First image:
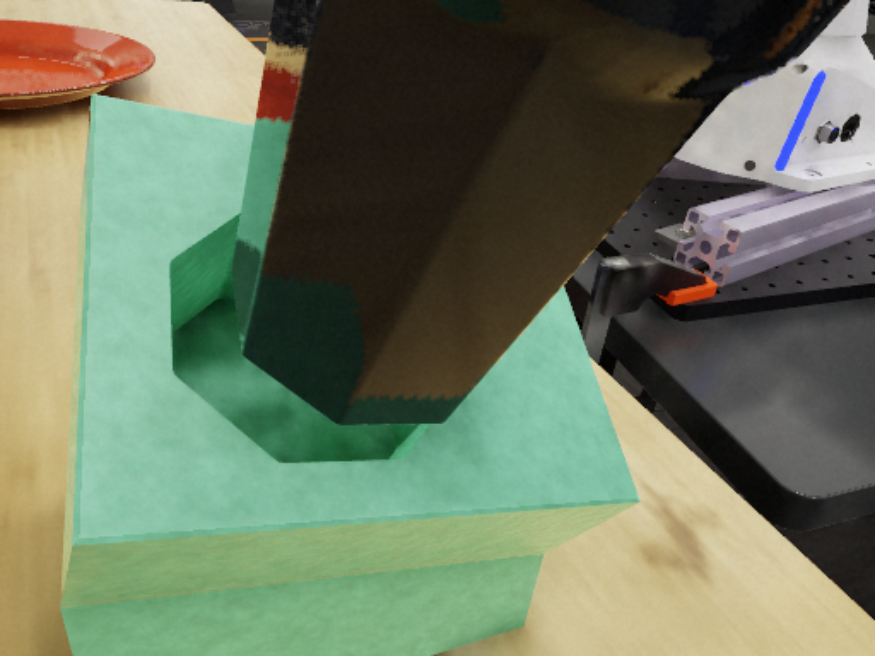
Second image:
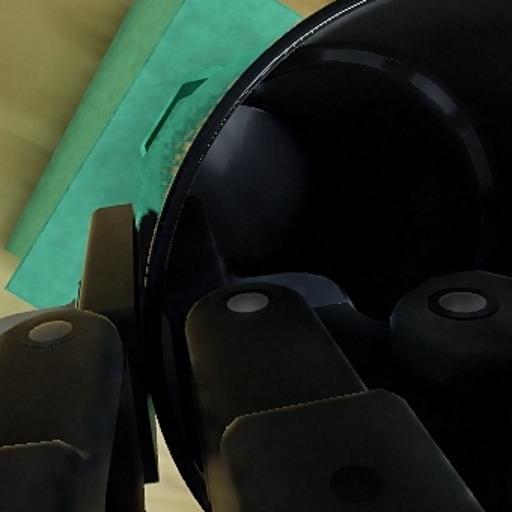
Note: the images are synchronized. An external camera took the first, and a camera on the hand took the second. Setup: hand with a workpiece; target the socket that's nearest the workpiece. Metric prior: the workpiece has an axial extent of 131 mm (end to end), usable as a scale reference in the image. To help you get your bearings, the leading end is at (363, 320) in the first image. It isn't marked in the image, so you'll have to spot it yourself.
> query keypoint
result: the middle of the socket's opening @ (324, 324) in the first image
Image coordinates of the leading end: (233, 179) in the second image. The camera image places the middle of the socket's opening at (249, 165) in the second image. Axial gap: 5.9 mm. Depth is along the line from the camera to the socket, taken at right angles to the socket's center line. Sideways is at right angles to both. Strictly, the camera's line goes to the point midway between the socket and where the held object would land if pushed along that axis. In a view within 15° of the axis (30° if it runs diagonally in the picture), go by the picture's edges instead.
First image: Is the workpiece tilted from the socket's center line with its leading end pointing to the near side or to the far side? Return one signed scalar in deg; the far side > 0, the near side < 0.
-6

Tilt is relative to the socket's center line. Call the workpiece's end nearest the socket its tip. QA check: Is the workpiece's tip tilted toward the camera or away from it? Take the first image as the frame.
The tip is tilted 6° toward the camera.

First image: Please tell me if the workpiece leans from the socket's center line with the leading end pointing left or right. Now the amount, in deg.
6° right
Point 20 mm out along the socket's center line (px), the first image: (358, 267)
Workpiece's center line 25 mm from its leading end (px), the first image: (406, 229)
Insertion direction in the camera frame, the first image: [-0.43, 0.52, 0.73]
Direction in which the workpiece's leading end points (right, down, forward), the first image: [-0.38, 0.64, 0.67]
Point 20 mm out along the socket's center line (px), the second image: (256, 168)
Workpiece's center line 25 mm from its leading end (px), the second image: (254, 191)
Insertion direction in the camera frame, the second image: [-0.06, -0.09, 0.99]
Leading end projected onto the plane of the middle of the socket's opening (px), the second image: (231, 178)
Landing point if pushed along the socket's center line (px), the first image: (353, 335)
